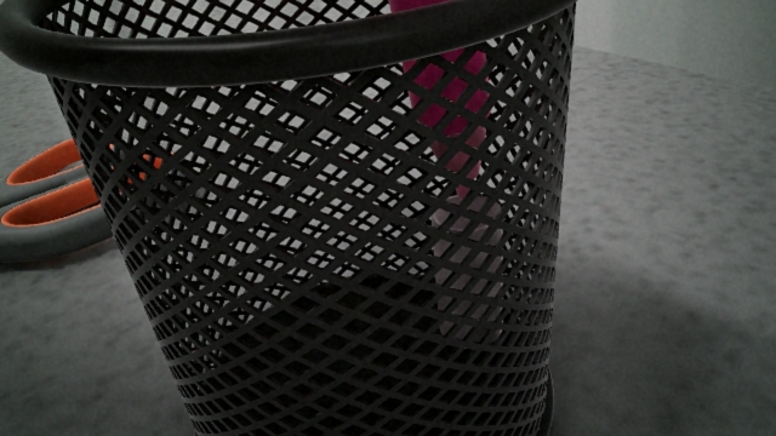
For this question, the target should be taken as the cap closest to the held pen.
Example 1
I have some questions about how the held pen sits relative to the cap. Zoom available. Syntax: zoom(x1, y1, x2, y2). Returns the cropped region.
zoom(360, 100, 560, 300)
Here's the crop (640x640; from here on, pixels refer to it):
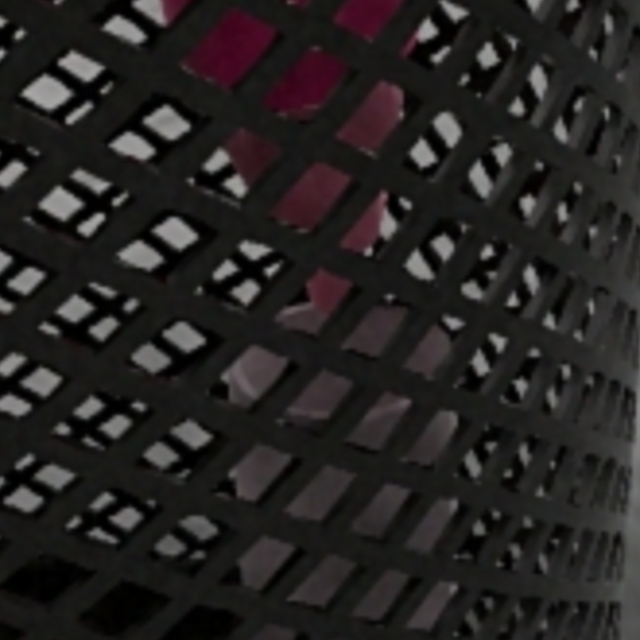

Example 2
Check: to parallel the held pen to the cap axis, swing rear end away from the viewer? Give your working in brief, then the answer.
If it were straight, the held pen would be seen about 59° from end-on
It's seen about 49° from end-on
Its rear end leans 59 - 49 = 10° toward the viewer, so its leading end points away from the viewer
Answer: yes
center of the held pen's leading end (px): [340, 307]
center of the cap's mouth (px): [340, 356]
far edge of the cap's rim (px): [339, 304]
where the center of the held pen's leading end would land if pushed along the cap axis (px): [342, 355]
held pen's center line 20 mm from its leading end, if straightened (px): [330, 42]
